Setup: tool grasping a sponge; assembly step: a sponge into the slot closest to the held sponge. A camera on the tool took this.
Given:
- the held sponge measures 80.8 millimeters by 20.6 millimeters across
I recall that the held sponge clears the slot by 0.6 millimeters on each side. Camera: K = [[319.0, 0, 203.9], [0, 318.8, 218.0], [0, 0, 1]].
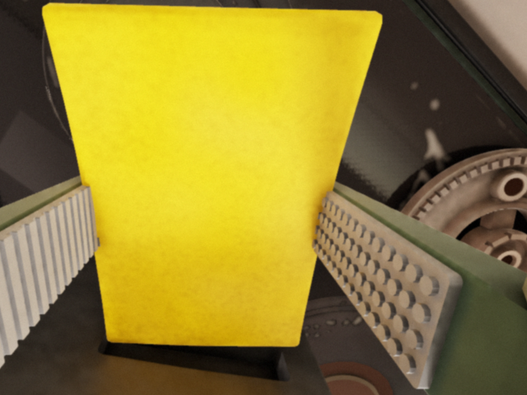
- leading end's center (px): [203, 328]
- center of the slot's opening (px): [195, 350]
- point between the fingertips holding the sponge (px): [207, 203]
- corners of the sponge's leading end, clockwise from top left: [118, 309], [289, 313], [299, 349], [106, 345]
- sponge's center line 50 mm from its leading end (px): [205, 233]
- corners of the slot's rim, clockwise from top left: [110, 321], [280, 347], [292, 383], [95, 354]
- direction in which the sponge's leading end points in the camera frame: [-0.02, 0.86, 0.50]
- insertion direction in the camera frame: [-0.17, 0.94, 0.31]
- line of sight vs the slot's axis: 50°
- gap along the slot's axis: 10 mm
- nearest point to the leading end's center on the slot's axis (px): [199, 331]
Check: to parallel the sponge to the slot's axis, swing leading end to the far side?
no
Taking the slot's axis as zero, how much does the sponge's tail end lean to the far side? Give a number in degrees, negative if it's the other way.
-13
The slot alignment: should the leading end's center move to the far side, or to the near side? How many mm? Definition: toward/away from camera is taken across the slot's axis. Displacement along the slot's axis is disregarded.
near side, 3 mm
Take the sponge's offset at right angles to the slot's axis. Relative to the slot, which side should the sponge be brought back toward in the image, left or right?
Left
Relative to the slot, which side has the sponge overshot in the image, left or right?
Right
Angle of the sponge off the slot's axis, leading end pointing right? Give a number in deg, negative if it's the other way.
+7
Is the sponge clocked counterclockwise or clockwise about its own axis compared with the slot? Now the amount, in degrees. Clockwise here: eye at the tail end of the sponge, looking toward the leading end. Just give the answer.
counterclockwise, 1°
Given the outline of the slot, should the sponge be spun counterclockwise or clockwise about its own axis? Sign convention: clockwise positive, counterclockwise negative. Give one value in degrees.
+1
